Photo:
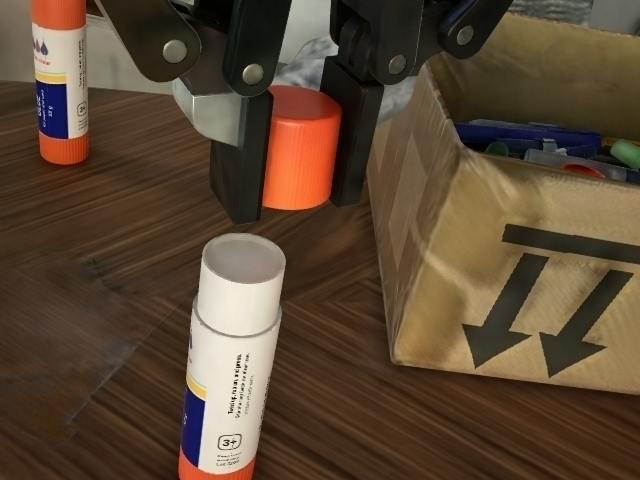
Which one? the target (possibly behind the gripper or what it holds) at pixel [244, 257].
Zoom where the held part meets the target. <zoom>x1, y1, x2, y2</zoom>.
<zoom>70, 30, 370, 330</zoom>
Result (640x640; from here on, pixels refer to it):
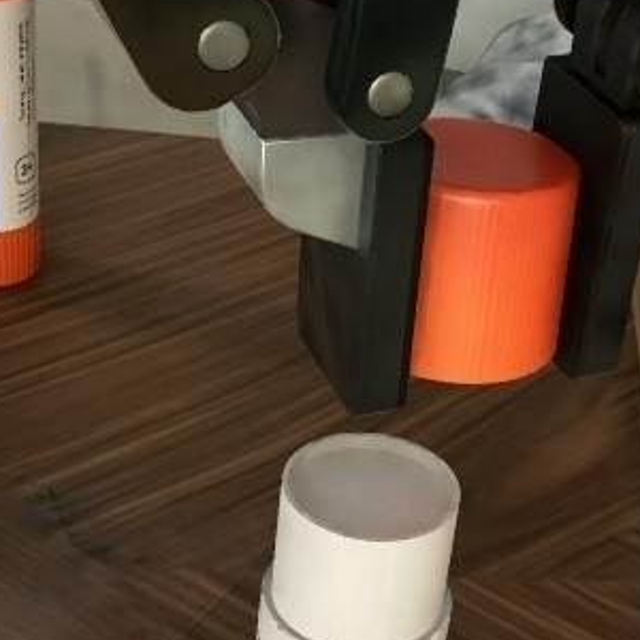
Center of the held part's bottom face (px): (455, 334)
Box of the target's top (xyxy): [282, 432, 460, 542]
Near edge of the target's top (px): (362, 540)
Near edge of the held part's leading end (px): (449, 383)
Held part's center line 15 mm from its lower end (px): (466, 230)
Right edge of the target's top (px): (461, 497)
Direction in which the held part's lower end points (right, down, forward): [-0.12, 0.85, 0.52]
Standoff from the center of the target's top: 18 mm
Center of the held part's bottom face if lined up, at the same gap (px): (387, 368)
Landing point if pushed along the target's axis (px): (437, 447)
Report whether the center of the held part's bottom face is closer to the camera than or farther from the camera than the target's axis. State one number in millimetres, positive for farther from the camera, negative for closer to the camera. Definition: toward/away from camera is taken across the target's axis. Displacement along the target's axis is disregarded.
11
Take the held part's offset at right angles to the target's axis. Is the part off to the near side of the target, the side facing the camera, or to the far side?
far
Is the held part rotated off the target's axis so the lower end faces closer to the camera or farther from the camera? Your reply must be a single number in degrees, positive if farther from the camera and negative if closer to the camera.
-3.7
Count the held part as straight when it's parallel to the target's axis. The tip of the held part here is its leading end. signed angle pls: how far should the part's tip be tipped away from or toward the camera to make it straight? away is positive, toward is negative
+3.7°
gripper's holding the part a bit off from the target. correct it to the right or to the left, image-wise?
to the left
